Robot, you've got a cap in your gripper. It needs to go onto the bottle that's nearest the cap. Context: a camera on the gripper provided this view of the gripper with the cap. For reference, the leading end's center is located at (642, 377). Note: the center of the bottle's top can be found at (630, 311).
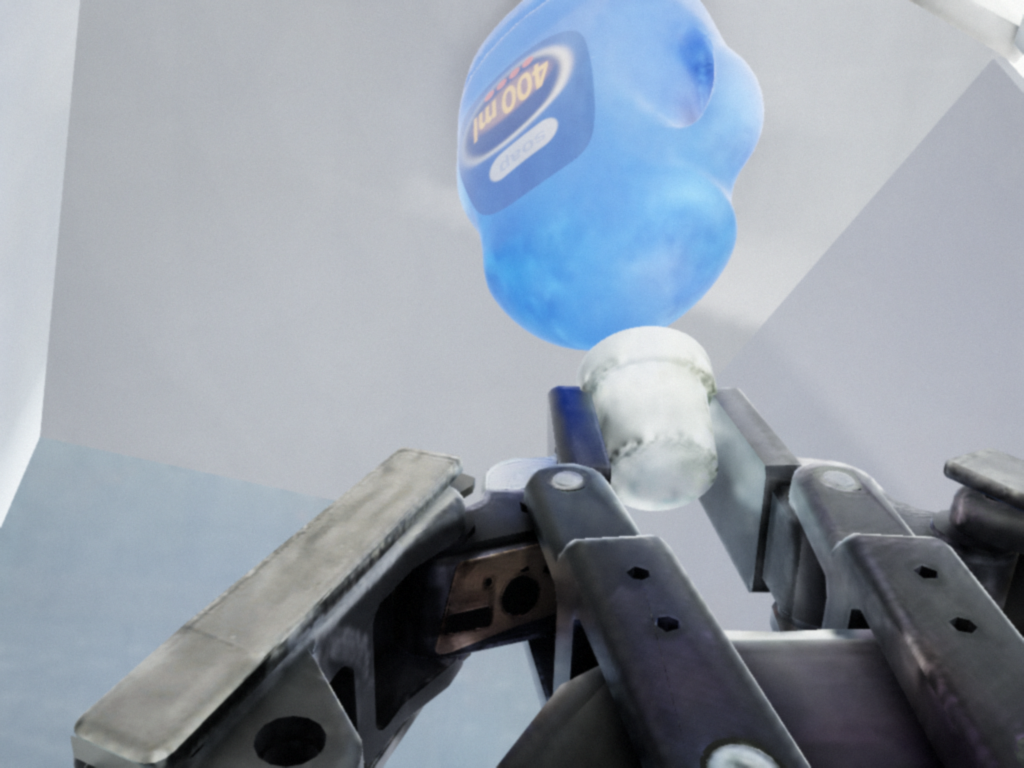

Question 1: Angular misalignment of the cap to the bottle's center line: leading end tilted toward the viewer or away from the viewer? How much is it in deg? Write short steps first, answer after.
If it were straight, the cap would be seen about 48° from end-on
It's seen about 43° from end-on
Its back end leans 48 - 43 = 5° toward the viewer, so its leading end points away from the viewer
Answer: 5° away
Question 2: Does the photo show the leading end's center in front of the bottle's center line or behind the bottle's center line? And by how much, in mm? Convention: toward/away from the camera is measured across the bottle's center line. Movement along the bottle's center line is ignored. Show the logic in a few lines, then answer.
Leading end at (642, 377), bottle at (630, 311)
Gap along the axis ≈ 15.0 mm
Pushed straight on, it lands at (632, 323)
Its miss has a component of 12.0 px away from the viewer
Scale that way ≈ 3.64 px/mm
Offset = 12.0 / 3.64 = 3.3 mm
Answer: 3.3 mm behind
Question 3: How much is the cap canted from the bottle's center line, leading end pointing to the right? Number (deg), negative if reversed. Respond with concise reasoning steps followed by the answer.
Leading end at (642, 377)
20 mm back along its center line: (657, 455)
If it were straight, that would be at (659, 460)
The difference has a component of 1.1 px to the left
At about 5.84 px/mm, that's 1.1 / 5.84 = 0.2 mm
Its back end leans asin(0.2 / 20) = 1° that way, so its leading end points to the right
Answer: +1
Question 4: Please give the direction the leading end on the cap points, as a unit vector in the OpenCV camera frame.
[-0.02, -0.68, 0.74]
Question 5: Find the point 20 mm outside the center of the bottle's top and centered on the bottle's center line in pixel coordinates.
(645, 384)
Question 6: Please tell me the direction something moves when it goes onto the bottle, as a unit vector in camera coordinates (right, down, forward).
[-0.04, -0.73, 0.68]
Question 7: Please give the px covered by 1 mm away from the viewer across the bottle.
3.7
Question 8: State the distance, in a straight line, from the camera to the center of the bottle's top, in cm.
17.8 cm
